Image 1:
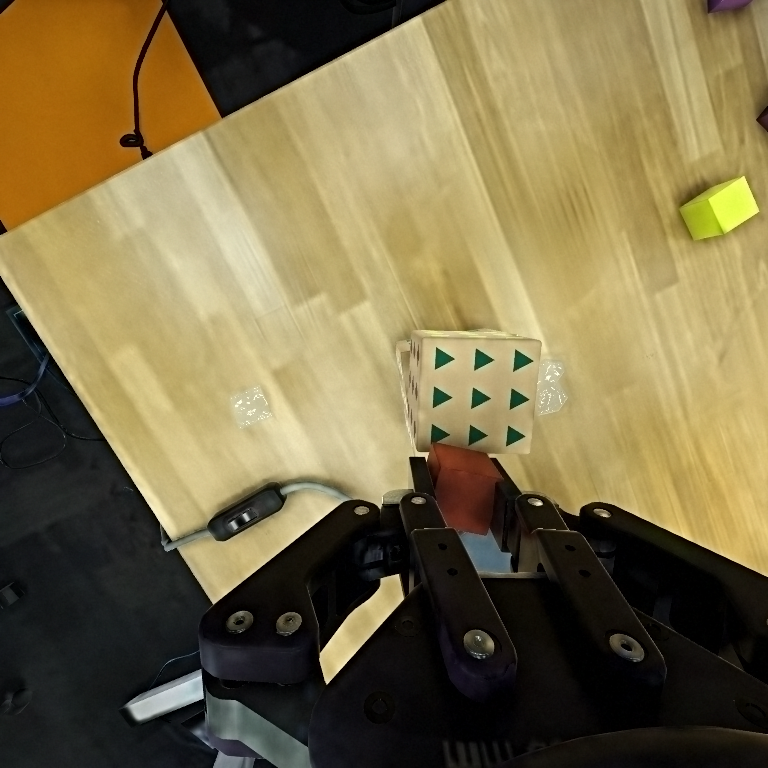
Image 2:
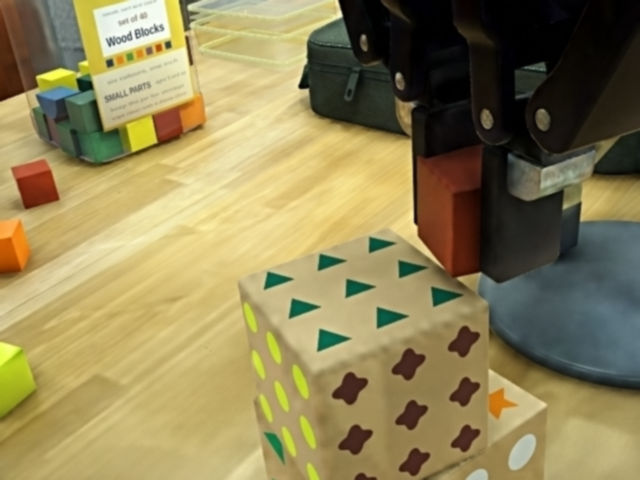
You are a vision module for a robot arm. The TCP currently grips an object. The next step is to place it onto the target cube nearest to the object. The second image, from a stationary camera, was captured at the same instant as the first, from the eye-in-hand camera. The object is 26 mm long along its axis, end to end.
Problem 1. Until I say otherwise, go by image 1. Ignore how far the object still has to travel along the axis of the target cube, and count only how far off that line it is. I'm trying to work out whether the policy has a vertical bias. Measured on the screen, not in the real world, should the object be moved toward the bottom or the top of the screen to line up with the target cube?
Top
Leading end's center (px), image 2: (474, 248)
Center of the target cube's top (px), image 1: (478, 398)
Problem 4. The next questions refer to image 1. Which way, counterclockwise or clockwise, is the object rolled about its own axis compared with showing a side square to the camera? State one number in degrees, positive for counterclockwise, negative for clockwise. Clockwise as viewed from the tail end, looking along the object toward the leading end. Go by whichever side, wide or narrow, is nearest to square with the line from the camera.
-35
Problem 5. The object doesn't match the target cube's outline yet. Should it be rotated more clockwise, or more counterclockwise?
It should be rotated more counterclockwise.
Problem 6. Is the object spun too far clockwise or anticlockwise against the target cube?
clockwise
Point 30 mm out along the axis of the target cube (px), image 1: (499, 417)
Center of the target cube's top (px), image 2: (356, 287)
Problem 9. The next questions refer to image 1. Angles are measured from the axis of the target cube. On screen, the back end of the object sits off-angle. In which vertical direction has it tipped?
Down
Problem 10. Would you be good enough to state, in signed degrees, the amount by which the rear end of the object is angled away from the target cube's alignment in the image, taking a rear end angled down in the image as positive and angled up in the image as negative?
+2°
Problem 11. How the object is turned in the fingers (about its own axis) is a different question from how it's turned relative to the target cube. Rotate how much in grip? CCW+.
+12°
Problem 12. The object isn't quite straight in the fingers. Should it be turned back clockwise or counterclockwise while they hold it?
It should be turned back counterclockwise, 12 degrees.
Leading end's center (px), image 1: (452, 472)
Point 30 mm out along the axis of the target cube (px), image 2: (347, 192)
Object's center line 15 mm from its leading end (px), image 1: (458, 488)
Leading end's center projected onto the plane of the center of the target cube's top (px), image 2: (474, 269)
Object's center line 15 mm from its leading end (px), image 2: (476, 201)
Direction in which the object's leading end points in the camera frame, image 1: [0.00, -0.23, 0.97]
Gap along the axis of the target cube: 6.8 mm
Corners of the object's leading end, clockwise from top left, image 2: (416, 236), (494, 221), (536, 261), (451, 279)
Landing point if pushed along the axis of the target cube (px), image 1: (449, 465)
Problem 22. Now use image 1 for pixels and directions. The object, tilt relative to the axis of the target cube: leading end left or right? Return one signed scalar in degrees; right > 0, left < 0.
1
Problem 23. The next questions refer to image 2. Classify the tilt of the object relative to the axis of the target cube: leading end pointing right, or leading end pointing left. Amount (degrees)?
2° left
